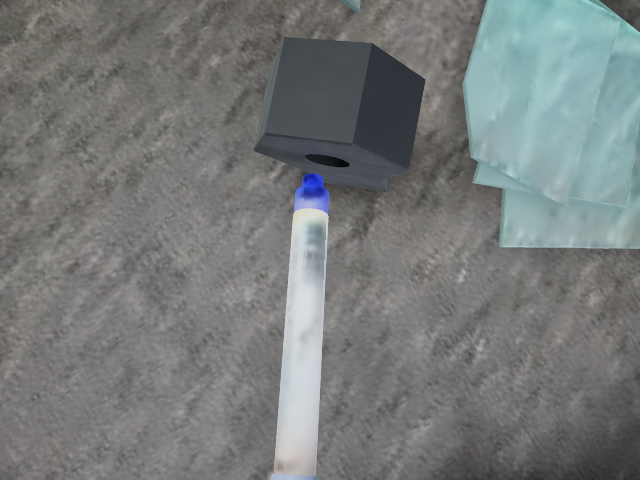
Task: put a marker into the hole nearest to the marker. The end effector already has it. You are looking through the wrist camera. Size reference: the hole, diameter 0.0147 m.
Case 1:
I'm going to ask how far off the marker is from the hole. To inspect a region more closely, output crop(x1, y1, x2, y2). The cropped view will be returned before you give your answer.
crop(210, 120, 380, 290)
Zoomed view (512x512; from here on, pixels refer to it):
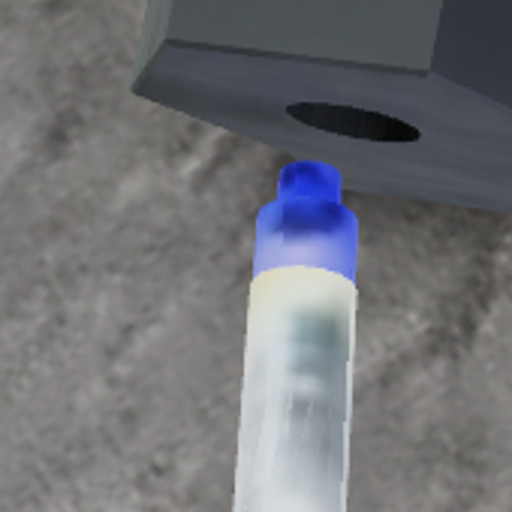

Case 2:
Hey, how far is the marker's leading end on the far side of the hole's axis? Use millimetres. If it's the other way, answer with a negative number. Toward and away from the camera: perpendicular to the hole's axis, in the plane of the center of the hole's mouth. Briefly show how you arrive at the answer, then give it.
Leading end at x=310, y=176, hole at x=353, y=123
Gap along the axis ≈ 6.9 mm
Pushed straight in, it lands at x=322, y=113
Its miss has a component of 3.5 px nearer to the camera
Scale that way ≈ 2.02 px/mm
Offset = 3.5 / 2.02 = 1.7 mm
Final answer: -1.7

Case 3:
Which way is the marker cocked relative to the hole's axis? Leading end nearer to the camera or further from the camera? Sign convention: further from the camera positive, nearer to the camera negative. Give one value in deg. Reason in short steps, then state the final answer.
If it were straight, the marker would be seen about 80° from end-on
It's seen about 61° from end-on
Its tail end leans 80 - 61 = 19° nearer to the camera, so its leading end points further from the camera
Final answer: +19

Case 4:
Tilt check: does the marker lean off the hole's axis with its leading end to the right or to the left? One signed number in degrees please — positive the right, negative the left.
-7

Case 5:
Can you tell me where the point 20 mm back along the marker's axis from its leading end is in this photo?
x=299, y=350

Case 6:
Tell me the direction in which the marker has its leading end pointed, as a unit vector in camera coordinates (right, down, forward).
[0.05, -0.92, 0.38]

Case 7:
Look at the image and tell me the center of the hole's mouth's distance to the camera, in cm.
18.1 cm
